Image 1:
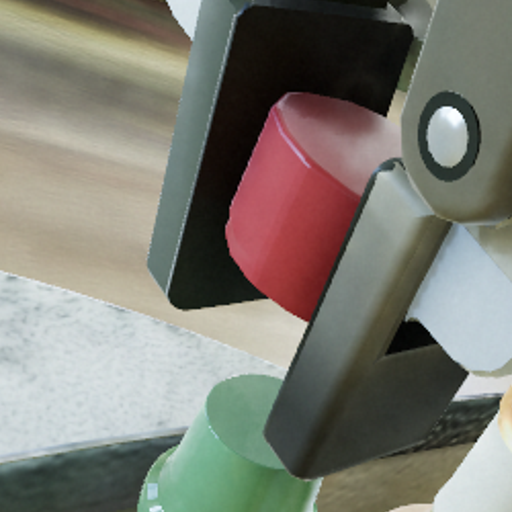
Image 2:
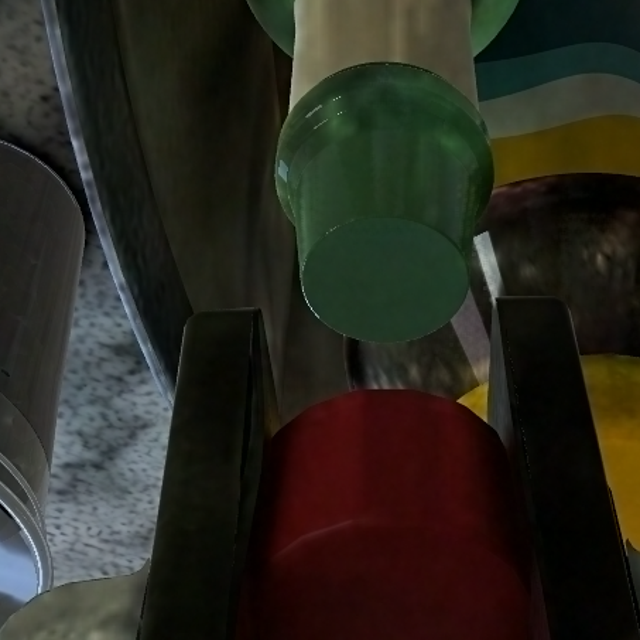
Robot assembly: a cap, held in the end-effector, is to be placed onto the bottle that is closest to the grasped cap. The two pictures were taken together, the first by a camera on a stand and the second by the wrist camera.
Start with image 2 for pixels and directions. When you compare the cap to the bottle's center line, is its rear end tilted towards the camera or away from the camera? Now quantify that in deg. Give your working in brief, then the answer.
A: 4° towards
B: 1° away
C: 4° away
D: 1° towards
If it were straight, the cap would be seen about 51° from end-on
It's seen about 47° from end-on
Its rear end leans 51 - 47 = 4° towards the camera, so its leading end points away from the camera
So: A
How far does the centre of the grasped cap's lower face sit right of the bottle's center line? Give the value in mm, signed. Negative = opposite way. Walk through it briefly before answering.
Leading end at [385, 484], bottle at [384, 283]
Gap along the axis ≈ 25.1 mm
Pushed straight on, it lands at [385, 297]
Its miss has a component of 0.7 px right
Scale that way ≈ 9.54 px/mm
Offset = 0.7 / 9.54 = 0.1 mm
So: 0.1
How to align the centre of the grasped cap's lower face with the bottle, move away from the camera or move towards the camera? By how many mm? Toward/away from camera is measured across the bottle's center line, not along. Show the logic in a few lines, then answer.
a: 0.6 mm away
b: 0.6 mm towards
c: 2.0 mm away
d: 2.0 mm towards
Image 2: leading end at [385, 484], bottle at [384, 283]
Image 1: leading end at [326, 272], bottle at [272, 419]
Let g be the gap along the axis, d the offset away from image 2's camera, and s the offset to the right in image 2
s ≈ 0.1 mm
In image 2 it looks 17.9 mm out along the axis: 0.65 g + 0.76 d = 17.9
In image 1 it looks 17.6 mm out along the axis: 0.74 g - 0.49 d - 0.46 s = 17.6
Solving: g = 25.2 mm, d = 2.0 mm
So: d
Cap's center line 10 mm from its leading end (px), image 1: [366, 198]
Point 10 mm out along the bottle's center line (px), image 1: [296, 366]
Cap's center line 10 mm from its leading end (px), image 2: [387, 574]
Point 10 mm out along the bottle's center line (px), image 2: [384, 350]
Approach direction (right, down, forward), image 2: [0.01, -0.67, 0.75]
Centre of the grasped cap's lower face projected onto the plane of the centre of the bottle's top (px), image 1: [260, 422]
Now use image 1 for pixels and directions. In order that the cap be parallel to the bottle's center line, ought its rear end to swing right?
No
